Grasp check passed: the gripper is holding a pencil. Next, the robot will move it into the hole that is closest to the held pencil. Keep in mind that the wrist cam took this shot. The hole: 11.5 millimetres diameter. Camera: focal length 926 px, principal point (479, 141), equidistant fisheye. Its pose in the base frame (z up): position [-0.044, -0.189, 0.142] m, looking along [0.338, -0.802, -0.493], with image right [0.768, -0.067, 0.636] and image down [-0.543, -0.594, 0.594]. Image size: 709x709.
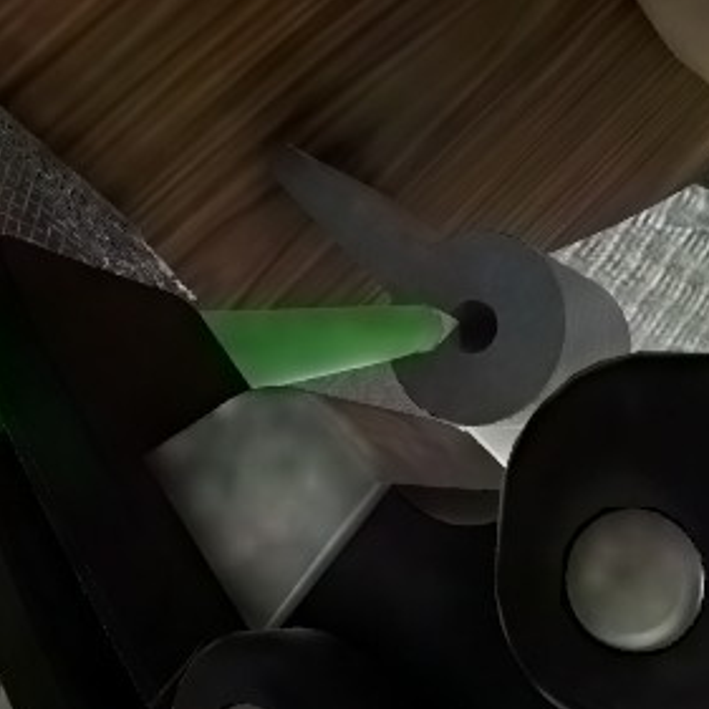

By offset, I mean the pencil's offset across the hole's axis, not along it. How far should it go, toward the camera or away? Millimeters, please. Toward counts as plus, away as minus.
+2.8 mm
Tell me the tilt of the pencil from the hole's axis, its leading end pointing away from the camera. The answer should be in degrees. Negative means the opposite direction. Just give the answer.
12
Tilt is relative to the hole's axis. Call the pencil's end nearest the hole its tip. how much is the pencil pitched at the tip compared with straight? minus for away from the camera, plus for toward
-12°
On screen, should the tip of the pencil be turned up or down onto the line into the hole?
down
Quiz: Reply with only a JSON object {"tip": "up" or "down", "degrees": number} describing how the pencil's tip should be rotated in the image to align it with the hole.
{"tip": "down", "degrees": 6}
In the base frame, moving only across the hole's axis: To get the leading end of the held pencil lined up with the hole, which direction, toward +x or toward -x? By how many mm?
+x, 1.3 mm
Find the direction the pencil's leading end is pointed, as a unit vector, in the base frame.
[0.42, -0.88, -0.24]
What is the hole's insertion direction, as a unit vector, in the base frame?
[0.44, -0.90, 0.00]
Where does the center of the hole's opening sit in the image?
(472, 326)
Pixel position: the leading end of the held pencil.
(455, 322)
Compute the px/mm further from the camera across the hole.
4.3
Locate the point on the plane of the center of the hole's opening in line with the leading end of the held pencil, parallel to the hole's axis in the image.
(460, 324)
